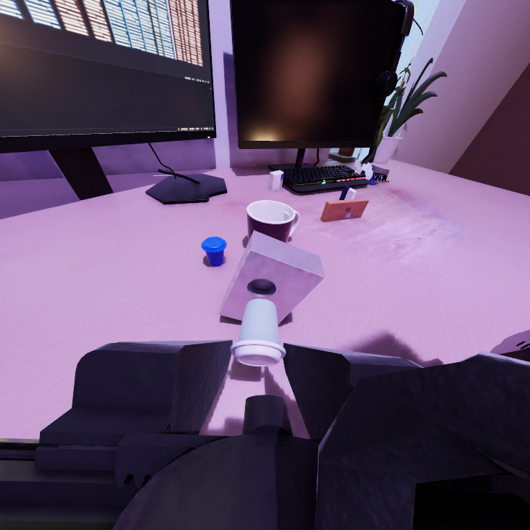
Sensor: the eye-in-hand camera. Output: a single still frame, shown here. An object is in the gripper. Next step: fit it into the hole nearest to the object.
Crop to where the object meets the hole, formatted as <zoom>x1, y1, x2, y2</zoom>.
<zoom>180, 250, 320, 390</zoom>
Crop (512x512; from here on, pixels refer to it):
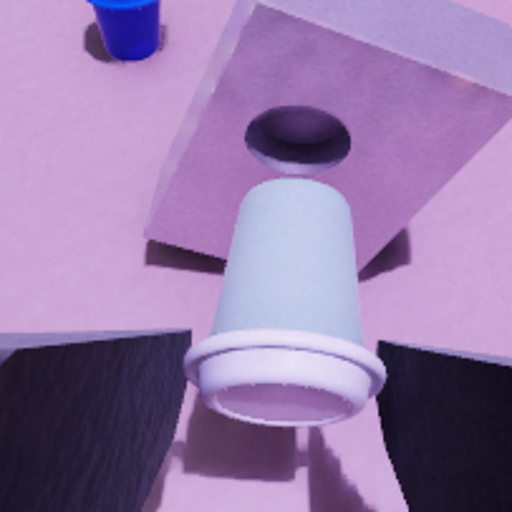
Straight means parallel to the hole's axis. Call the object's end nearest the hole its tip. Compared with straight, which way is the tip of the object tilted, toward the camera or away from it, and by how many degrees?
Toward the camera, 4°
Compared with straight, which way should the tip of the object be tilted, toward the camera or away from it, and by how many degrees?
Away from the camera, 4°
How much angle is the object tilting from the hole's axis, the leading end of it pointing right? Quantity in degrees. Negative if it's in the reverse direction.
-1
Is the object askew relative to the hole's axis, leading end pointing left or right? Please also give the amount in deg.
Left, 1°
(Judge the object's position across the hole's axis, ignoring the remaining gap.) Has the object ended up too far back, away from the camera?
No
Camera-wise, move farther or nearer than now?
Farther
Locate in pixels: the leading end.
[296, 204]
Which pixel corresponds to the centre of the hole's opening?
[297, 141]
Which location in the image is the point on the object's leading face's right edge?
[349, 208]
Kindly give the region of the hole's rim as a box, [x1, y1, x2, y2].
[244, 105, 350, 174]
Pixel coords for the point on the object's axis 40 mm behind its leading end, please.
[282, 396]
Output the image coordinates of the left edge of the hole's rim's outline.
[244, 137]
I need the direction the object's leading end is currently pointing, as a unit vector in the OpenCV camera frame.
[0.05, -0.72, 0.69]
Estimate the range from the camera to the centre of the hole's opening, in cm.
16.7 cm
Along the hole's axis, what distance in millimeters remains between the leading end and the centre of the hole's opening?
22 mm
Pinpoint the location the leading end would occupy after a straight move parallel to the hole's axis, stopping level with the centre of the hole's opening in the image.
[302, 130]
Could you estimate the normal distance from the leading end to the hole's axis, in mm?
5 mm
